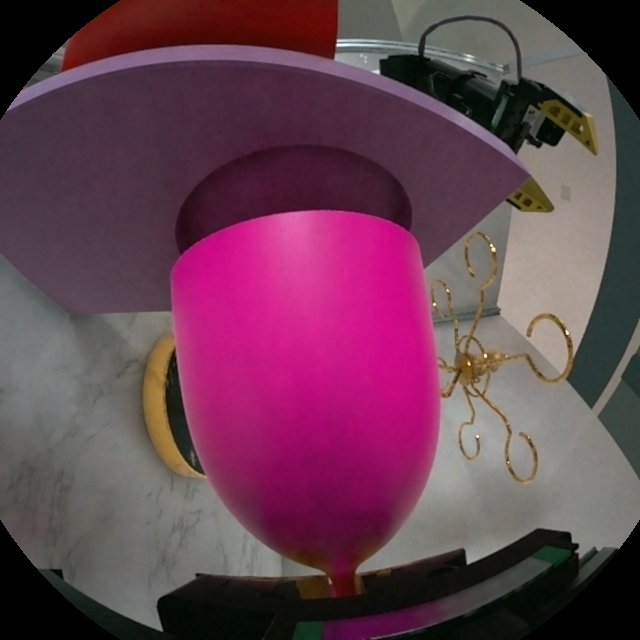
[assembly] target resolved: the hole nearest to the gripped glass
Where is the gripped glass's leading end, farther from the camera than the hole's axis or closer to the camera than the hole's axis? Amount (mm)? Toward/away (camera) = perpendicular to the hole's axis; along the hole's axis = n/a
0.5 mm farther
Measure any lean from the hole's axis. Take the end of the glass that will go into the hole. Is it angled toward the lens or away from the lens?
Toward the lens
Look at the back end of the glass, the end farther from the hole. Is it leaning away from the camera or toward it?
Away
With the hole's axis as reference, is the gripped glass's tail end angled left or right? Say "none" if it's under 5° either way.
none
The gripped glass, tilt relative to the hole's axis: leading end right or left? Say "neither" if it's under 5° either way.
neither
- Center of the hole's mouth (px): (295, 245)
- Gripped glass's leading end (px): (296, 279)
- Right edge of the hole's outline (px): (406, 238)
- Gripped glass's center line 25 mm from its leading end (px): (306, 352)
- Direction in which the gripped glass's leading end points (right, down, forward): [-0.14, -0.98, 0.17]
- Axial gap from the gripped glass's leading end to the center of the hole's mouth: 13.9 mm
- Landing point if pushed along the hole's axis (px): (293, 246)
